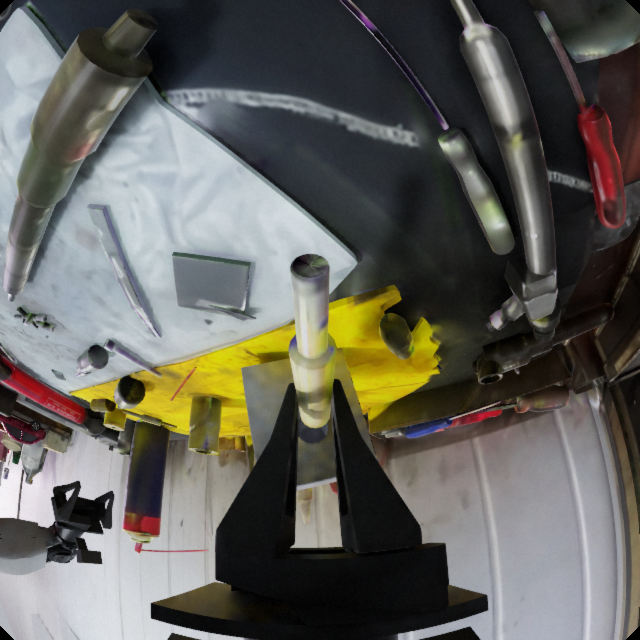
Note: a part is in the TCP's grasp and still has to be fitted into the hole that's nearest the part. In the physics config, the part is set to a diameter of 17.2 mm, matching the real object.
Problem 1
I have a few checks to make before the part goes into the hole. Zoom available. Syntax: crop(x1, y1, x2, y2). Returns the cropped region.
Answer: crop(250, 360, 360, 470)
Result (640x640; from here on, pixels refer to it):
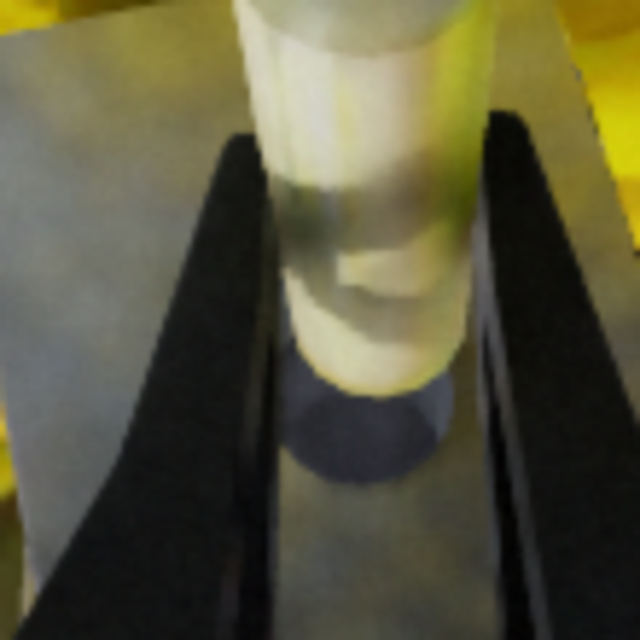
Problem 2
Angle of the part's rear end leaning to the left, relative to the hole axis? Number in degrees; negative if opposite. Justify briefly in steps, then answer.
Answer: Leading end at (379, 315)
50 mm back along its center line: (372, 110)
If it were straight, that would be at (381, 118)
The difference has a component of 8.9 px to the left
At about 13.43 px/mm, that's 8.9 / 13.43 = 0.7 mm
Its rear end leans asin(0.7 / 50) = 1° that way, so its leading end points to the right
Answer: 1
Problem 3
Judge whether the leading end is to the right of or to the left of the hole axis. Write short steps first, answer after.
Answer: Leading end at (379, 315), hole at (360, 396)
Gap along the axis ≈ 9.8 mm
Pushed straight in, it lands at (378, 343)
Its miss has a component of 18.7 px to the right
Scale that way ≈ 9.61 px/mm
Offset = 18.7 / 9.61 = 1.9 mm
Answer: Right
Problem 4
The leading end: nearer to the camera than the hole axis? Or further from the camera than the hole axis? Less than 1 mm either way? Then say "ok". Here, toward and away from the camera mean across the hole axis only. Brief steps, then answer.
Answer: Leading end at (379, 315), hole at (360, 396)
Gap along the axis ≈ 9.8 mm
Pushed straight in, it lands at (378, 343)
Its miss has a component of 53.6 px further from the camera
Scale that way ≈ 9.08 px/mm
Offset = 53.6 / 9.08 = 5.9 mm
Answer: Further
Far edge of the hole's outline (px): (360, 309)
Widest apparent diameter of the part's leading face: 175 px
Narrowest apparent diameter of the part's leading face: 161 px
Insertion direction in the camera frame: [-0.02, 0.57, 0.82]
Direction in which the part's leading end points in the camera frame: [0.00, 0.58, 0.81]
